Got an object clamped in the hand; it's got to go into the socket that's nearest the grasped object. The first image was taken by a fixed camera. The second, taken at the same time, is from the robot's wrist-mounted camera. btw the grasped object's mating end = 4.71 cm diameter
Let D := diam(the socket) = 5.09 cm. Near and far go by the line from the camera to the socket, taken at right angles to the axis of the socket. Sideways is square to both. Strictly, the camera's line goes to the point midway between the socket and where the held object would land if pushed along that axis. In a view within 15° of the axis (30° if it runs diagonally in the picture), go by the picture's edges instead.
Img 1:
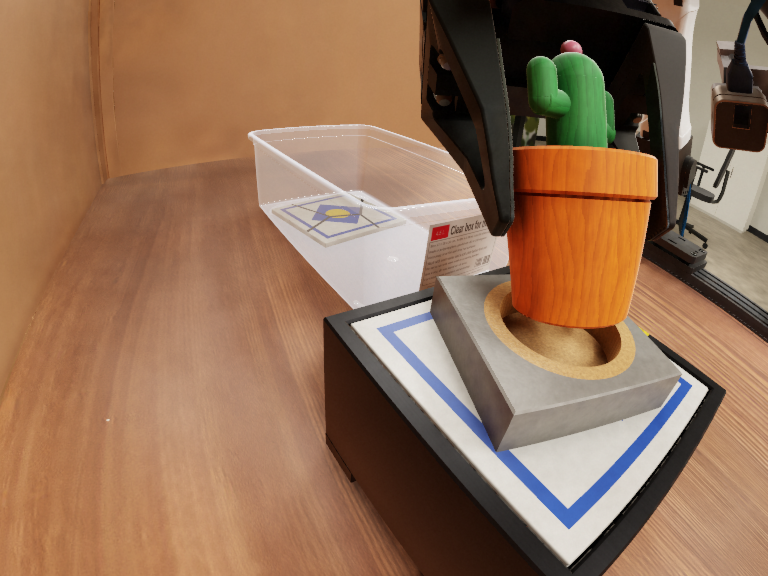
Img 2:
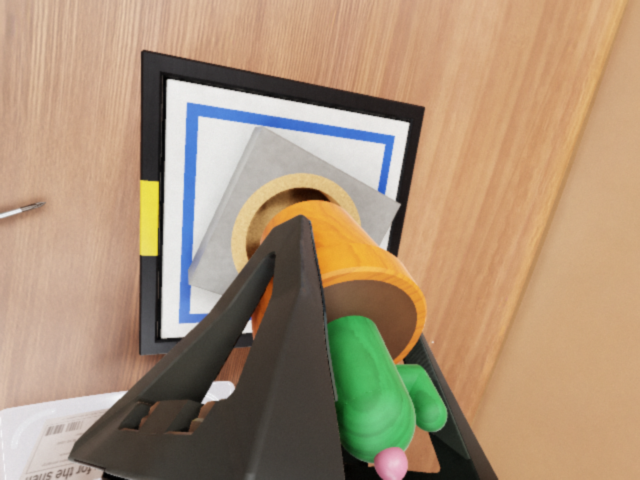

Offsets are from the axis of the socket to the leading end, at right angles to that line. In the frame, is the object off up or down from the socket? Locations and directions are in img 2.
up
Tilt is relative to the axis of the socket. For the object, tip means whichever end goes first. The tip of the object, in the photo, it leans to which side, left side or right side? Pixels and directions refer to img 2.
right
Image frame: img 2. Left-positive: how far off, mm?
-1.7 mm
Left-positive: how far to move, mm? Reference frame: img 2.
1.7 mm
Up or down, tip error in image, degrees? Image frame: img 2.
Up 17°
